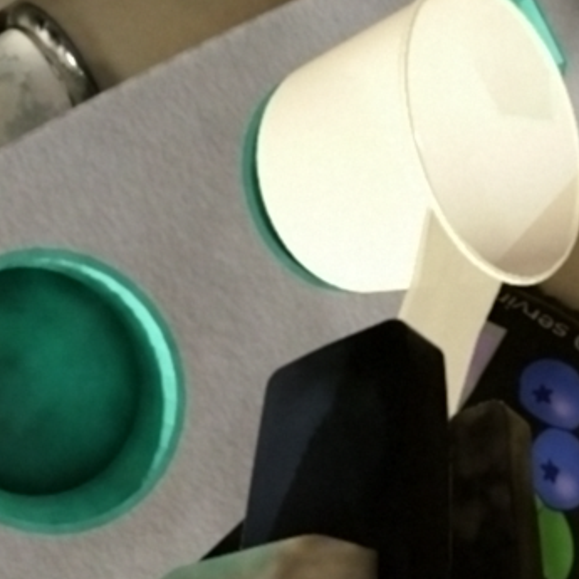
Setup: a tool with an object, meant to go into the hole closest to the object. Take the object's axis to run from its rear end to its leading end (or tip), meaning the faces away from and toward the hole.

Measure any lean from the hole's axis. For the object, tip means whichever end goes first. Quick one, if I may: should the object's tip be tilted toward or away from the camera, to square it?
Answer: Away
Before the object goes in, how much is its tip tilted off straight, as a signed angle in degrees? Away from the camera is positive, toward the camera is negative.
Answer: -9°
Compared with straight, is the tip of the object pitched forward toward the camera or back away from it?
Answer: The tip is pitched forward toward the camera.
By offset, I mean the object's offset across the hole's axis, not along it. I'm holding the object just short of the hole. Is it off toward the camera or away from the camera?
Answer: It's off toward the camera.
